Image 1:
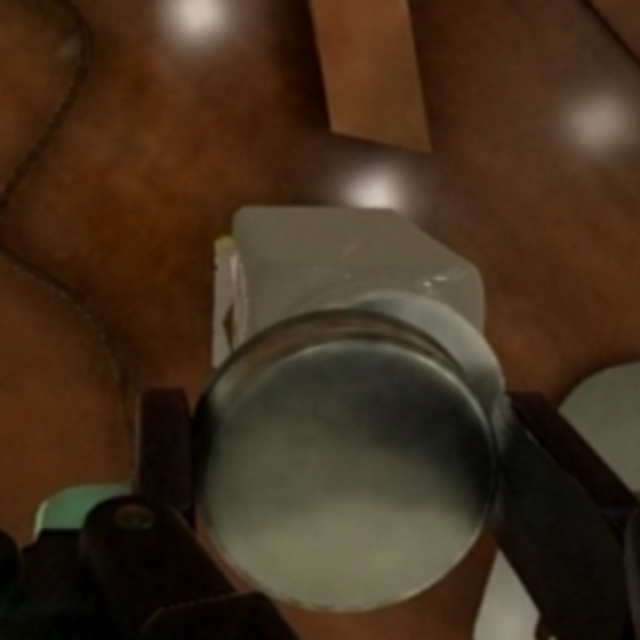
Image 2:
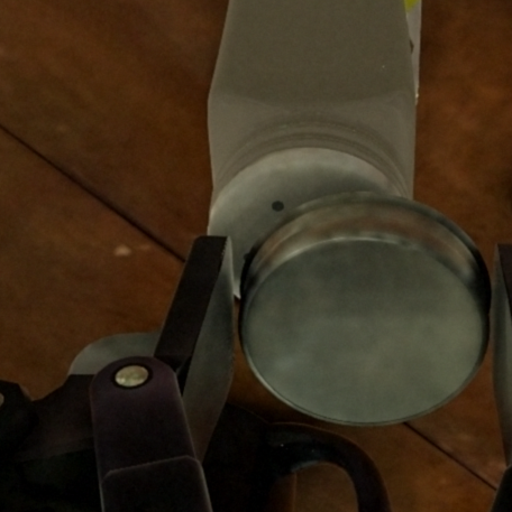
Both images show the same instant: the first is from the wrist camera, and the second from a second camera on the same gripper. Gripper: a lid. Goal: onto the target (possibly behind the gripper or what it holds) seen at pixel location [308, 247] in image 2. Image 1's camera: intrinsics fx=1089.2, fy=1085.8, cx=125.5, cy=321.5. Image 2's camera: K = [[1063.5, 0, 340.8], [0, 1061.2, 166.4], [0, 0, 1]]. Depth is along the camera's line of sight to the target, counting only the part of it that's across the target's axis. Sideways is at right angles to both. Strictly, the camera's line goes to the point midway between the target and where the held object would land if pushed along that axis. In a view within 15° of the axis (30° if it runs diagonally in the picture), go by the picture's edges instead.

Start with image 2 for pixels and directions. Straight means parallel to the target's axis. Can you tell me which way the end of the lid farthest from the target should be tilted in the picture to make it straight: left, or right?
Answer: Right
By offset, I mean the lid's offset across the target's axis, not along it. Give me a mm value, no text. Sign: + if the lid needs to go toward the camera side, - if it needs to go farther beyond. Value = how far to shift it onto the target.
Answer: -1.5
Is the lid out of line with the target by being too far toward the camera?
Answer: Yes
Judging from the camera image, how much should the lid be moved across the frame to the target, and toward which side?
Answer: 10.6 mm toward the left
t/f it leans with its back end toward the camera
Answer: true
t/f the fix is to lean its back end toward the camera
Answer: false
